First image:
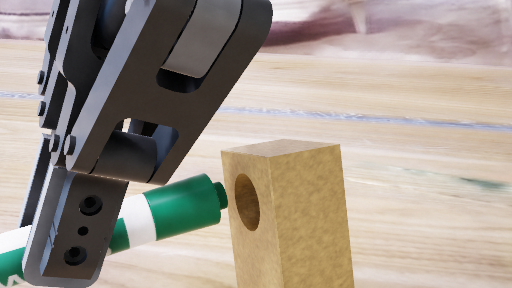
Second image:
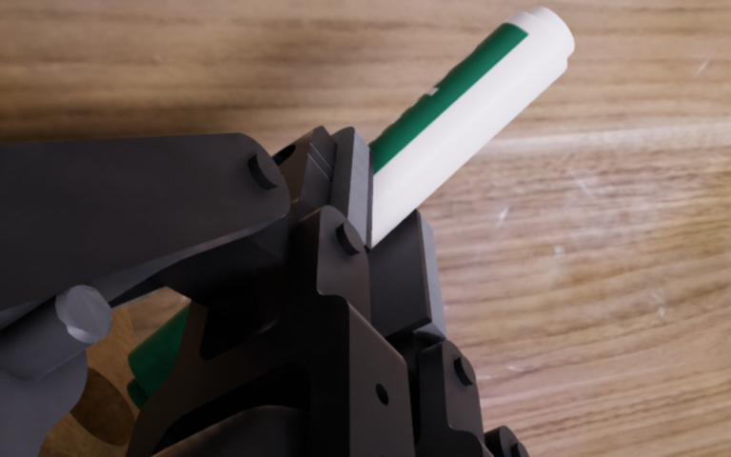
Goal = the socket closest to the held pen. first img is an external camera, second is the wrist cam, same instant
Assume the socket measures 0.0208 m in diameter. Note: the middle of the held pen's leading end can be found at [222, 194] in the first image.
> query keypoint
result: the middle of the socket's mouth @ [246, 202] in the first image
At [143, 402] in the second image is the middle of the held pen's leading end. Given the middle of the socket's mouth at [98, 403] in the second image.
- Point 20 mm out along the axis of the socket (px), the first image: [193, 213]
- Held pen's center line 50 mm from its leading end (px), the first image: [80, 237]
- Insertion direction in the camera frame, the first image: [0.90, -0.15, 0.42]
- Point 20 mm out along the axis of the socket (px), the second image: [172, 338]
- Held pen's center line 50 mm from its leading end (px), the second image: [326, 235]
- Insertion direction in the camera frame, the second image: [-0.76, 0.65, 0.03]
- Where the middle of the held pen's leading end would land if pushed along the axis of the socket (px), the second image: [118, 423]
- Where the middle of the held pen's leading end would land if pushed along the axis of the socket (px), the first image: [240, 191]

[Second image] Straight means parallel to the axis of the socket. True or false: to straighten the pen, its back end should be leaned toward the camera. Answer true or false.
true

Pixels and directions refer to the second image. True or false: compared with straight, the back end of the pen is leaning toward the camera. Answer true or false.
false

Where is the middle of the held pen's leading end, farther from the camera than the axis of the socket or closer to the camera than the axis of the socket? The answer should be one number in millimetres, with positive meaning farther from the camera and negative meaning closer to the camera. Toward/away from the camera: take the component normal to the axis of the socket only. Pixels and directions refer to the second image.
0.6

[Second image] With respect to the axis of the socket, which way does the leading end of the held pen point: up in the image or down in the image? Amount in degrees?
Down, 2°

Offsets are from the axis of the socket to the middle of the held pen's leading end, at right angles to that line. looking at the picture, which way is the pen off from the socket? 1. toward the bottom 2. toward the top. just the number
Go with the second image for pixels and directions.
1
